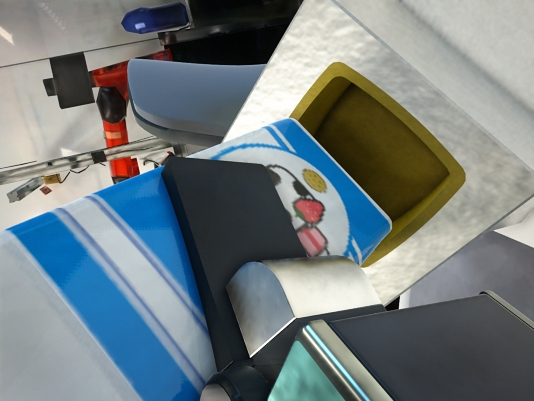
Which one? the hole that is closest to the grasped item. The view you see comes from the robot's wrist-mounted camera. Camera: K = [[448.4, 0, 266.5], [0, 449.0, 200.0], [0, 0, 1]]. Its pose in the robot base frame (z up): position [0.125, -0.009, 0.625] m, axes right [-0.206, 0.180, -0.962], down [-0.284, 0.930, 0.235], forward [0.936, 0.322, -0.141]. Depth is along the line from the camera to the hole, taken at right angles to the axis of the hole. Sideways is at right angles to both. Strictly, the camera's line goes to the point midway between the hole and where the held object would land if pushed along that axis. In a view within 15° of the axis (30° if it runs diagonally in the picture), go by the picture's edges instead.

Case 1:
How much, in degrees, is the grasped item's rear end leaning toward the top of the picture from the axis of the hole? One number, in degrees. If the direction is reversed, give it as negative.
+1
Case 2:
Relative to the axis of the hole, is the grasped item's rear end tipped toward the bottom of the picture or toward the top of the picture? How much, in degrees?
up, 1°
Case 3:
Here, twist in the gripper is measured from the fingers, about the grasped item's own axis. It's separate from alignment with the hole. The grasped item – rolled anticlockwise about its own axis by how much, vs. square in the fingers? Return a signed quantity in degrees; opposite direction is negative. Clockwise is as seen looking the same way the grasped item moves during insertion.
-2
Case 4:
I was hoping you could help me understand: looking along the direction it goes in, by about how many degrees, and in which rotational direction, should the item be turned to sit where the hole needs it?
2° counterclockwise
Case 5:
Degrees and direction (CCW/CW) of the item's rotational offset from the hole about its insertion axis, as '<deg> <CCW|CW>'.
2 CW
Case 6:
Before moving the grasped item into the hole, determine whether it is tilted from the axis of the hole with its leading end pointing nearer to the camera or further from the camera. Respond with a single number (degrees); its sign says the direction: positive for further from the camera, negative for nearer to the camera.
0
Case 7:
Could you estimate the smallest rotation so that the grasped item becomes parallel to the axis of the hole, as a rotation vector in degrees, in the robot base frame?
[-1, -1, -1]
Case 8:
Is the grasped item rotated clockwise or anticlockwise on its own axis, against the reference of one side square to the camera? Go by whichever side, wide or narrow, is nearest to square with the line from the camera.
anticlockwise
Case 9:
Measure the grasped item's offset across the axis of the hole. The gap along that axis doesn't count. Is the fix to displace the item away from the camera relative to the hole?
No
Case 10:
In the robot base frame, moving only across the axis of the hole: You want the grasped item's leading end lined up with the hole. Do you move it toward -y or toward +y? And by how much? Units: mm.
-y, 6.9 mm
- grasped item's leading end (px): [303, 208]
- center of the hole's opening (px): [350, 172]
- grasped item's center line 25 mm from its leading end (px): [252, 246]
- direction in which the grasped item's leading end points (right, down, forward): [0.55, -0.35, 0.76]
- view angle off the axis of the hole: 30°
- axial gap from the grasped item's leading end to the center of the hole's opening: 11.4 mm
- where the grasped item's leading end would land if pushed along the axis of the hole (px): [321, 194]
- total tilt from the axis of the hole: 1°
